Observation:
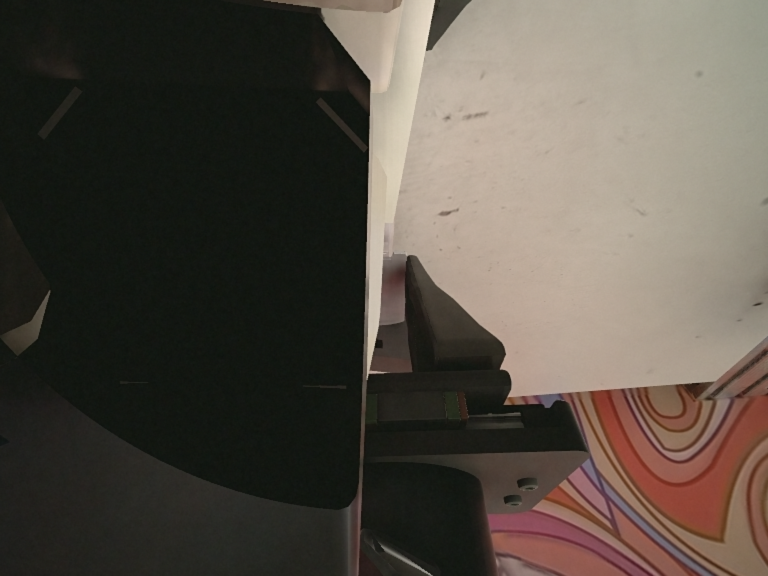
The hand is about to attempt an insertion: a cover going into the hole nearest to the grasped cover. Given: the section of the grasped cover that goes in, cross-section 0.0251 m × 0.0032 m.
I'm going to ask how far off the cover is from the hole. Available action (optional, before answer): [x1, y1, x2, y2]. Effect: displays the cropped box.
[290, 230, 460, 400]
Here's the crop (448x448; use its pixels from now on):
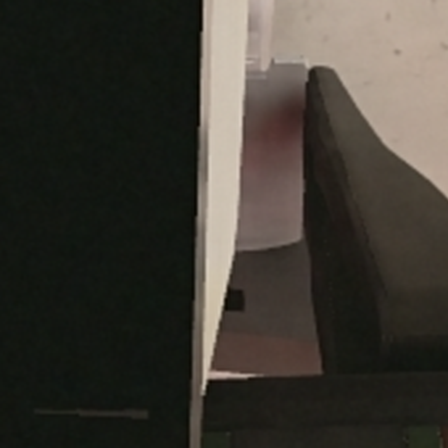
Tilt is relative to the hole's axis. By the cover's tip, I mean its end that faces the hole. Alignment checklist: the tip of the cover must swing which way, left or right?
left
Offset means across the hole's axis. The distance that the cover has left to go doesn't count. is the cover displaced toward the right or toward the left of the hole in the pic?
toward the right
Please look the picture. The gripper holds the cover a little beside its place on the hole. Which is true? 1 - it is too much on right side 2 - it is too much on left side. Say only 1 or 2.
1
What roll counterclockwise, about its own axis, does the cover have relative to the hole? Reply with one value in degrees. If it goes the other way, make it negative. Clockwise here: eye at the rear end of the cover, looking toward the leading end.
8
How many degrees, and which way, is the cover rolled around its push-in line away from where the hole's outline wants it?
8° counterclockwise.
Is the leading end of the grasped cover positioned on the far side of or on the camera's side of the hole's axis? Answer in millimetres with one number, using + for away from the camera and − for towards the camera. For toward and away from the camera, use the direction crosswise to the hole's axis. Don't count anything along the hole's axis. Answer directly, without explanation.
9.6
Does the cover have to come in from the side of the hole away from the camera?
Yes
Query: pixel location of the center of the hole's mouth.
[183, 295]
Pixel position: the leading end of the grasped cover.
[244, 245]
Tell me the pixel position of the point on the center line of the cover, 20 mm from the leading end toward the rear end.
[242, 195]
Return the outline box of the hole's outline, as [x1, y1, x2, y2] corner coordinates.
[121, 277, 245, 311]
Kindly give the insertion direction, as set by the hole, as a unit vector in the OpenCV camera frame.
[-0.06, 0.57, 0.82]
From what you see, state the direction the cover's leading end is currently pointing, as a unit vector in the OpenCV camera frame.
[0.02, 0.60, 0.80]
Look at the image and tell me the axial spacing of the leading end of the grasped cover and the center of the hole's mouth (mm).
7.2
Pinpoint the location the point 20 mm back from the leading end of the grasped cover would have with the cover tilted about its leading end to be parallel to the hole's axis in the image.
[250, 198]
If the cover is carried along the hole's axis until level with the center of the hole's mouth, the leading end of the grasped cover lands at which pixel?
[243, 261]
